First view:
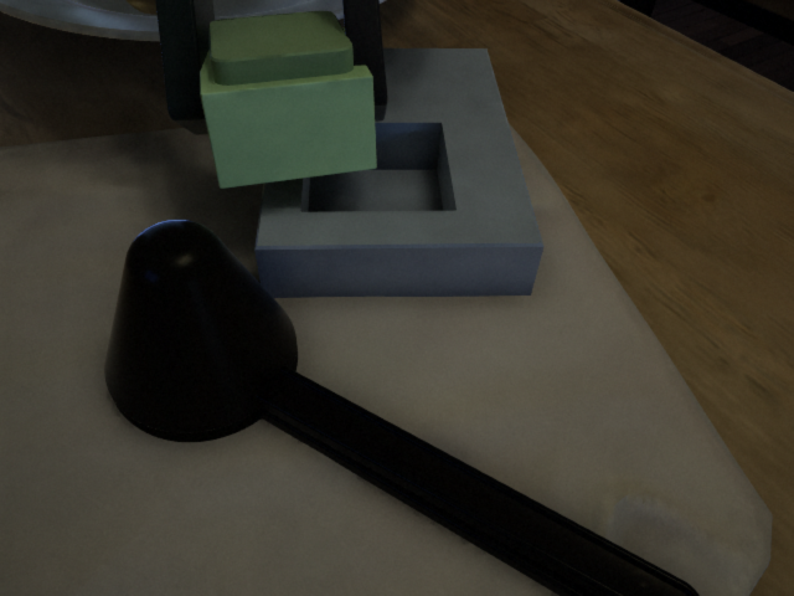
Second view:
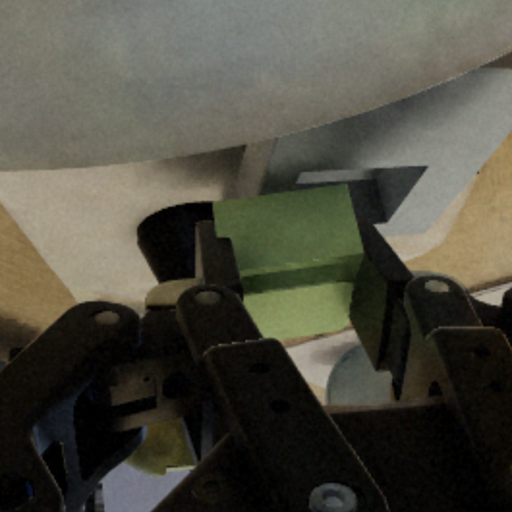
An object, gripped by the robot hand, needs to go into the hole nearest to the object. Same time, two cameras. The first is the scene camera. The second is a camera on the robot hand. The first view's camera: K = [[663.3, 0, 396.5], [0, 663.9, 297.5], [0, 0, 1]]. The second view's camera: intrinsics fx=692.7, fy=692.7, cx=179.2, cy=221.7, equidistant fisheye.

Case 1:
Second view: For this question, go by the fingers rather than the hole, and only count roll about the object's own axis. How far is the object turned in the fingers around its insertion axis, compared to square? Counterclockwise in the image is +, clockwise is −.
9°

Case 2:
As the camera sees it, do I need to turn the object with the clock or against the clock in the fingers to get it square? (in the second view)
with

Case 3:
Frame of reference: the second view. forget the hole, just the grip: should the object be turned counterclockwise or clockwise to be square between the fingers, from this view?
clockwise

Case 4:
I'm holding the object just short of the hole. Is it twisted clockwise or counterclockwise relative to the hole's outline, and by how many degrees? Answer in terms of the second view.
Counterclockwise, 10 degrees.

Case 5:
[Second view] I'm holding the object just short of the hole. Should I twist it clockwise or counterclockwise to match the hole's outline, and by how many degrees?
Clockwise, 10 degrees.

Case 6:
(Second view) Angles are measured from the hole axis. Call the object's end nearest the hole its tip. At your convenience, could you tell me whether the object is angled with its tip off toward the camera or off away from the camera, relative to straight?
Away

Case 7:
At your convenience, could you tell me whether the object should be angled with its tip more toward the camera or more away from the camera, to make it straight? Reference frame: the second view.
Toward

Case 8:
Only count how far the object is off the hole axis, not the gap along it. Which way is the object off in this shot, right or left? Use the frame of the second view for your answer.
It's off to the left.

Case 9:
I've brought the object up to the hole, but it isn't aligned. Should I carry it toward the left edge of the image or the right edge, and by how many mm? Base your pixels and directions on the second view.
The right edge, 18 mm

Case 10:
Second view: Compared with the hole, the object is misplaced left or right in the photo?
Left
